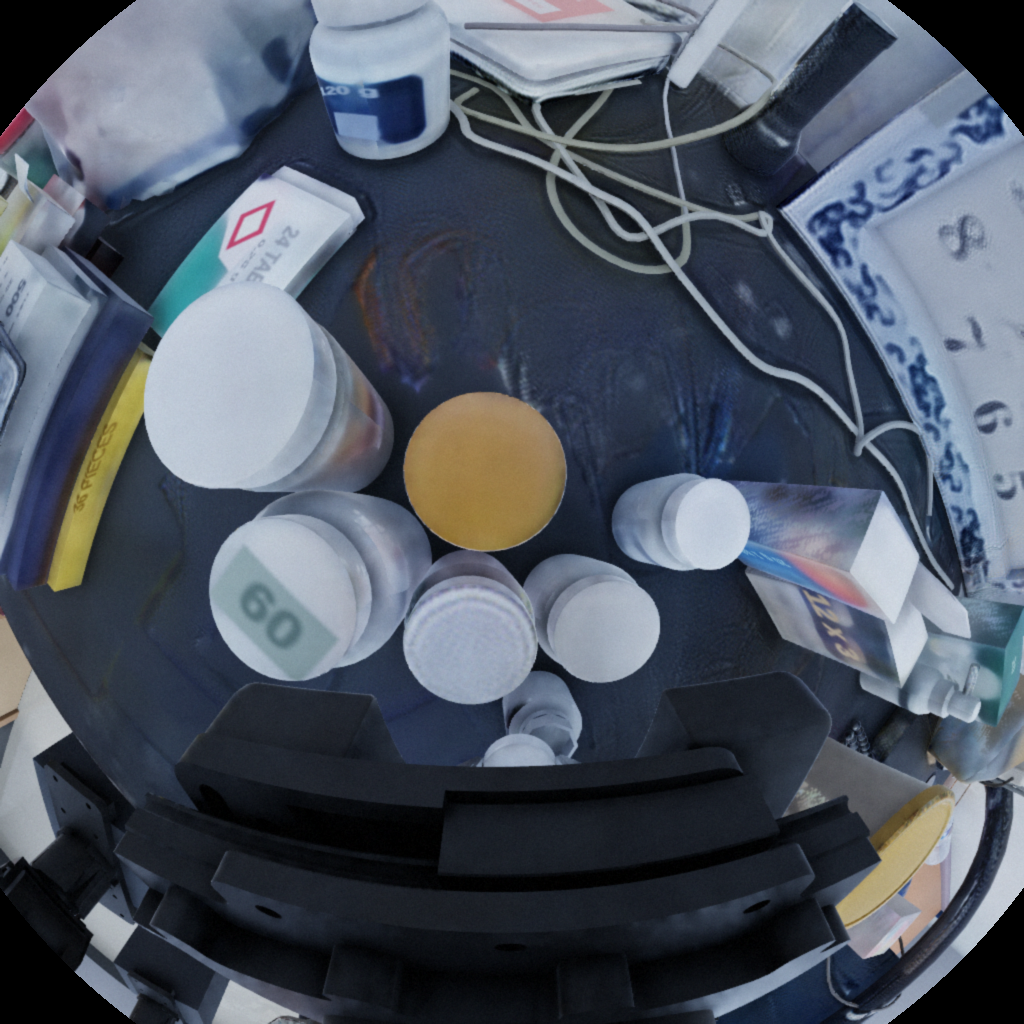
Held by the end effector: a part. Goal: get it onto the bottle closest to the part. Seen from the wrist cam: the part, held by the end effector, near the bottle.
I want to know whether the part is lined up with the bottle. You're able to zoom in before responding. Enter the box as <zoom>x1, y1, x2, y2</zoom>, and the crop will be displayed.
<zoom>400, 700, 600, 900</zoom>
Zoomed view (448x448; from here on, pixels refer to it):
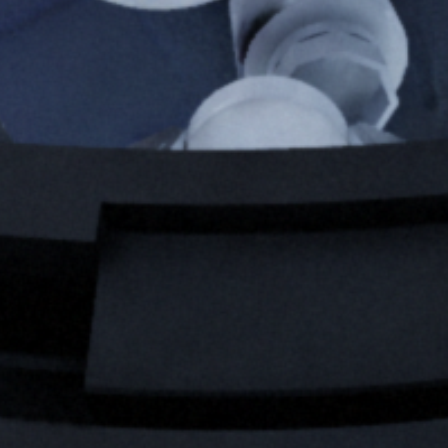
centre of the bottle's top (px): [337, 103]
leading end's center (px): [267, 146]
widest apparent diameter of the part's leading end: 164 px
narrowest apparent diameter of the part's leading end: 142 px
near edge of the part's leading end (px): [249, 74]
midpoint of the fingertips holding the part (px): [259, 146]
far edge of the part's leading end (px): [285, 214]
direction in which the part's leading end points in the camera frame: [0.01, 0.17, 0.99]
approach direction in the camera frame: [-0.09, -0.04, 0.99]
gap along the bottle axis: 0.8 cm
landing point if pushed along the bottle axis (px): [262, 120]

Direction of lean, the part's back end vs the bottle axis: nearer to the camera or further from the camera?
nearer

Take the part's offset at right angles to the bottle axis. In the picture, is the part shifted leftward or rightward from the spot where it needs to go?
It's shifted leftward.

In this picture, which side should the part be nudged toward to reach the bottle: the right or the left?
It should be nudged toward the right.

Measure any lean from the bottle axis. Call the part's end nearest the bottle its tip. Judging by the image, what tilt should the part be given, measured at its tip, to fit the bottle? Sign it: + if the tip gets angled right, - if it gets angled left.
-3°
